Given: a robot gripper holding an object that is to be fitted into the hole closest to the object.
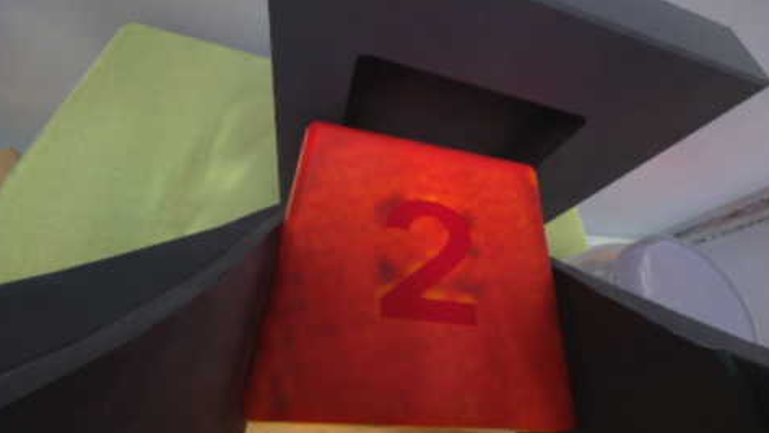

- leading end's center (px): (401, 195)
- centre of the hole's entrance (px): (436, 163)
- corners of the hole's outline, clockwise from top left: (357, 51), (592, 118), (476, 220), (328, 193)
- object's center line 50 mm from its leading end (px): (391, 358)
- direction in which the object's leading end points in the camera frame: [0.06, -0.89, 0.46]
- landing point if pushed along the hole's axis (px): (402, 176)
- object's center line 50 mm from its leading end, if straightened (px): (395, 358)

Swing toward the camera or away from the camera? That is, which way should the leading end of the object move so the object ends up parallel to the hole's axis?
away

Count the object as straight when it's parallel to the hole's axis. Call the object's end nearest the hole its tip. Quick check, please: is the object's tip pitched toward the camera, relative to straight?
Yes

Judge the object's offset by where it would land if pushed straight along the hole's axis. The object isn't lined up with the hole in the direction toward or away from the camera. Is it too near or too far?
Too far

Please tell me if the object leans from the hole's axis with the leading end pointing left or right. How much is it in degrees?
right, 1°

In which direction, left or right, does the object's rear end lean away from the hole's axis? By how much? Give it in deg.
left, 1°

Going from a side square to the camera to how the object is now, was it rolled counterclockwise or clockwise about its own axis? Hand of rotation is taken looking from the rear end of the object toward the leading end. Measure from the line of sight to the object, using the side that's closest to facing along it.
clockwise

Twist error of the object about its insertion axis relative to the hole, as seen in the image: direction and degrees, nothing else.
counterclockwise 2°
